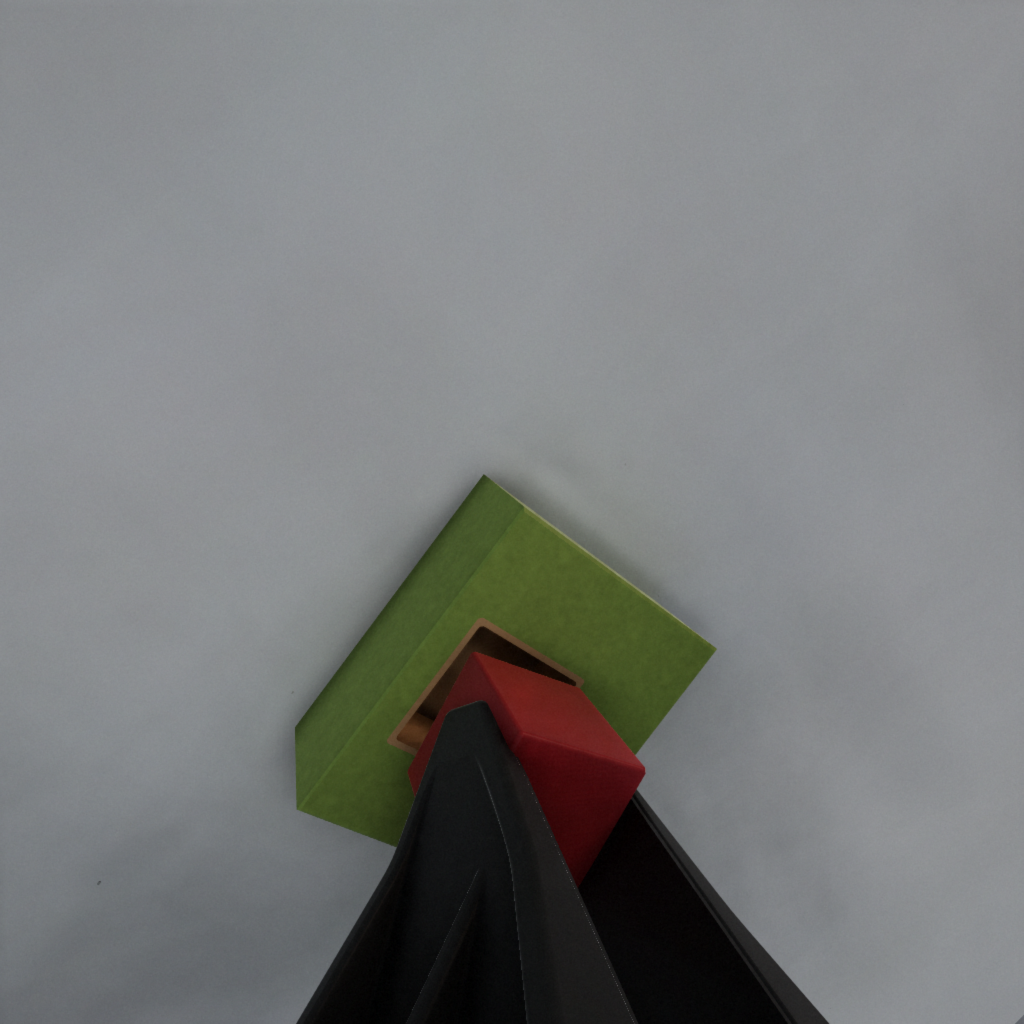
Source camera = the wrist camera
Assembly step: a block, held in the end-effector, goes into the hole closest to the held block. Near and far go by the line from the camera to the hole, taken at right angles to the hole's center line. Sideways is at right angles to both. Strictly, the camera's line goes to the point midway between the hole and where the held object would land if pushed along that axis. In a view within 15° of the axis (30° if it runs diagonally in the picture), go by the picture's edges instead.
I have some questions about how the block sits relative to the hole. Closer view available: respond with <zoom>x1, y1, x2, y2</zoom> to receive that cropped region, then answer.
<zoom>310, 560, 630, 880</zoom>
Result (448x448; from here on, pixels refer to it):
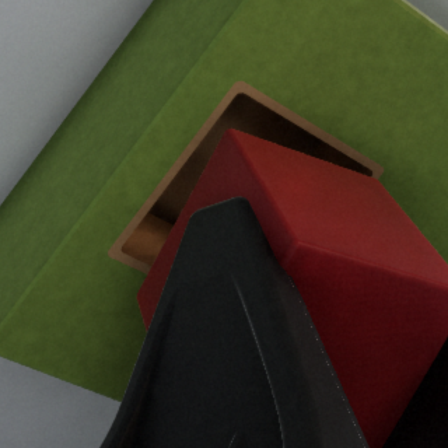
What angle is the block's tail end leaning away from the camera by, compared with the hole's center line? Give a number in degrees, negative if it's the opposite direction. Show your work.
If it were straight, the block would be seen about 39° from end-on
It's seen about 40° from end-on
Its tail end leans 40 - 39 = 1° away from the camera, so its leading end points toward the camera
Final answer: 1
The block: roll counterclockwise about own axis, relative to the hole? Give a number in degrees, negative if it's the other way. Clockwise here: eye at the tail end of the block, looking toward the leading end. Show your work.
Across its leading end, its midline runs from (215, 316) to (306, 152)
Matched to the hole, that would run from (202, 311) to (318, 158)
So it's rolled about 10° counterclockwise
Final answer: 10
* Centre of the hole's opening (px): (251, 209)
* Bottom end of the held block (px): (260, 235)
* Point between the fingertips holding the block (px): (303, 237)
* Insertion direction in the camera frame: [-0.32, -0.28, 0.90]
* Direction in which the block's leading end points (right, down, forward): [-0.33, -0.28, 0.90]
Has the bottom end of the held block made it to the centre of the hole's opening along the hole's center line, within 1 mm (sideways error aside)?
No
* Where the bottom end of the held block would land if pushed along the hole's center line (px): (248, 211)
